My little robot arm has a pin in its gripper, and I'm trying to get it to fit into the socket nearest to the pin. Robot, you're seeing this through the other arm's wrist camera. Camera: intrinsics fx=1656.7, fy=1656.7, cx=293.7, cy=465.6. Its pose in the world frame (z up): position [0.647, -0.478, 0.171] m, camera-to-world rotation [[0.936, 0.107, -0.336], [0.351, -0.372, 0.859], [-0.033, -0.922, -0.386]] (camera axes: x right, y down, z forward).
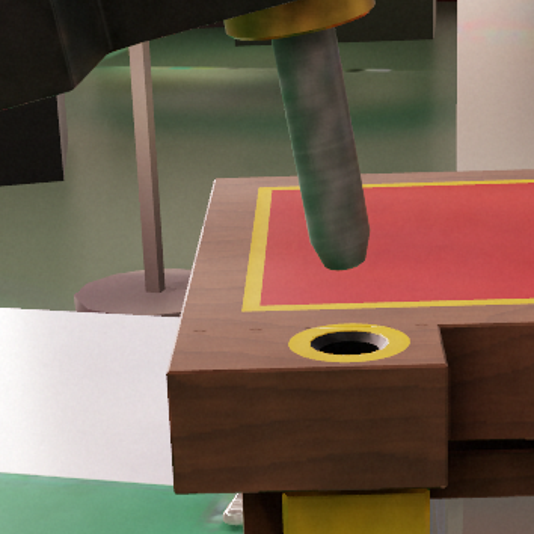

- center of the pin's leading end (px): (345, 264)
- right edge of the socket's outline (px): (383, 341)
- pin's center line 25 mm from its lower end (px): (298, 9)
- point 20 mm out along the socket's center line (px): (345, 156)
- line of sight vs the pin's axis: 71°
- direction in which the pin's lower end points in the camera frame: [0.18, 0.89, 0.43]
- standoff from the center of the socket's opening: 11.6 mm
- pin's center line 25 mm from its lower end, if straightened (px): (339, 2)
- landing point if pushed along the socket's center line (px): (347, 375)
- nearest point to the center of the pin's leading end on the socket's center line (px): (346, 236)
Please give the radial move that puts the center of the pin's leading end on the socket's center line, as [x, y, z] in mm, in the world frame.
[-3.2, 10.0, 0.0]
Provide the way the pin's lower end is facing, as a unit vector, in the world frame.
[0.13, 0.10, -0.99]
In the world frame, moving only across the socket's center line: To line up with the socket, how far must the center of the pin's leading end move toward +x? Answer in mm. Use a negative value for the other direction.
-3.2
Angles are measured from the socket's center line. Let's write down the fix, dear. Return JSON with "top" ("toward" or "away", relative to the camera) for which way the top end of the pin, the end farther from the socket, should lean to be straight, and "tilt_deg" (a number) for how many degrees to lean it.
{"top": "away", "tilt_deg": 3}
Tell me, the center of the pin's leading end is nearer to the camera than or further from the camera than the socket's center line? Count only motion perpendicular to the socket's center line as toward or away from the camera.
nearer
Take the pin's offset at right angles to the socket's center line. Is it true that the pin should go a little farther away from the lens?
Yes
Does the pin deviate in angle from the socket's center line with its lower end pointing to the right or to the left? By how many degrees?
right, 9°
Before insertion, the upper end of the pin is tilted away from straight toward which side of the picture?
Left
